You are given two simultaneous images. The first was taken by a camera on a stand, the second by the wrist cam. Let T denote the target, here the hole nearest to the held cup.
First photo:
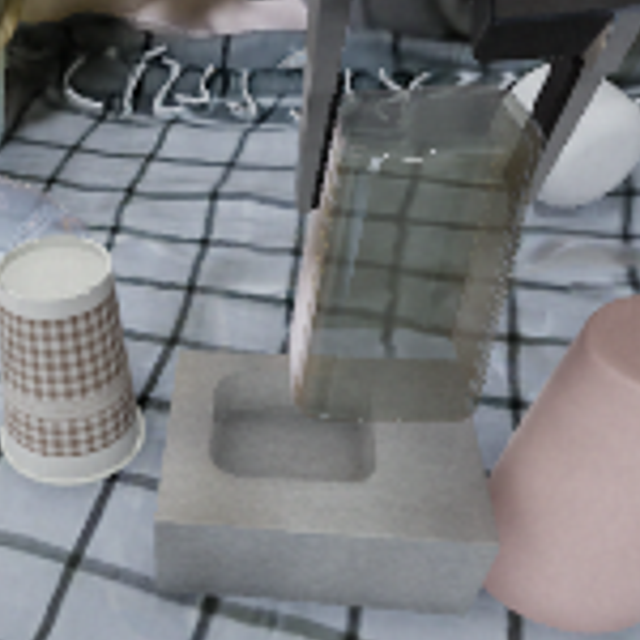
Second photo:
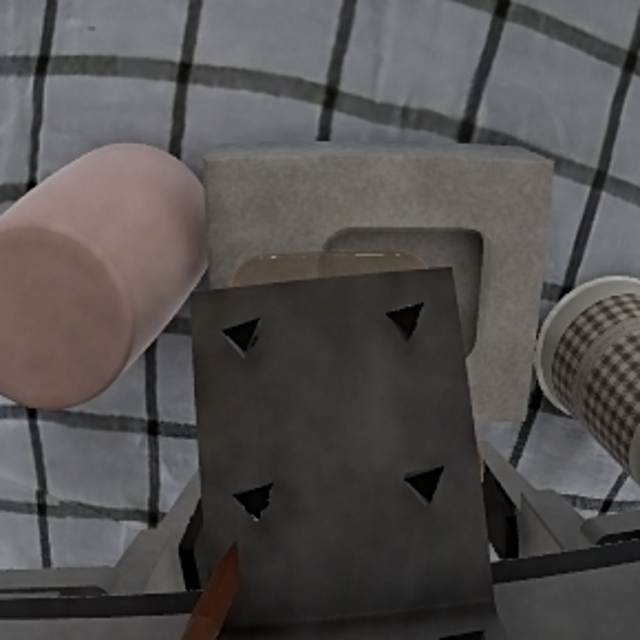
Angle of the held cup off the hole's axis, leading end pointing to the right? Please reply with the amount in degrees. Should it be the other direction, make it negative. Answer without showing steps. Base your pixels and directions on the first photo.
2

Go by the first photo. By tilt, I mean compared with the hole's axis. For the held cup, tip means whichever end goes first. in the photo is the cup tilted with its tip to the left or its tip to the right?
right

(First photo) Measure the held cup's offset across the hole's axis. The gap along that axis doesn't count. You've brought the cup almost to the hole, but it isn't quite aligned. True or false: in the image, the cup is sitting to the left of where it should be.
False

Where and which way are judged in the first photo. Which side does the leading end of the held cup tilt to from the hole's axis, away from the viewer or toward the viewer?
toward

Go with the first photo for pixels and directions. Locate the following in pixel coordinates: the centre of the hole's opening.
(291, 423)

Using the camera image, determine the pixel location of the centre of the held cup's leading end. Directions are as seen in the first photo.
(376, 372)

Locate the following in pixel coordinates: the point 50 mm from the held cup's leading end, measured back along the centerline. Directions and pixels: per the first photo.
(402, 246)

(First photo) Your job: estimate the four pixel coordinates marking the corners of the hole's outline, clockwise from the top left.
(216, 370), (368, 376), (379, 485), (207, 474)

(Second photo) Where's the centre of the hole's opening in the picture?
(407, 313)

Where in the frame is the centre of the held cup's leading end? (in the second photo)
(332, 342)

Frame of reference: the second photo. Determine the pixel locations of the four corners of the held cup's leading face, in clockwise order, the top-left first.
(225, 254), (433, 247), (424, 419), (243, 427)

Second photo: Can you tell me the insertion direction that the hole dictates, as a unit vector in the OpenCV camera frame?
[-0.06, -0.46, 0.88]

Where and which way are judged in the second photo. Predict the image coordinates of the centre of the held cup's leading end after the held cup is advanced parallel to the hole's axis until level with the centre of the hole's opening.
(330, 311)

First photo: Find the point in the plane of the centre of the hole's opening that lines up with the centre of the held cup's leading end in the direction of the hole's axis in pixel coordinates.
(362, 428)

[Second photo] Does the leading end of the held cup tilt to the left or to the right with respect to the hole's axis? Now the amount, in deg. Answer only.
0°

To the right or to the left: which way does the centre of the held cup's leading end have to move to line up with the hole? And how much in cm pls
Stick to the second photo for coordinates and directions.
right, 2.73 cm

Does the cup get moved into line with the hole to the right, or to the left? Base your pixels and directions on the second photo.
right
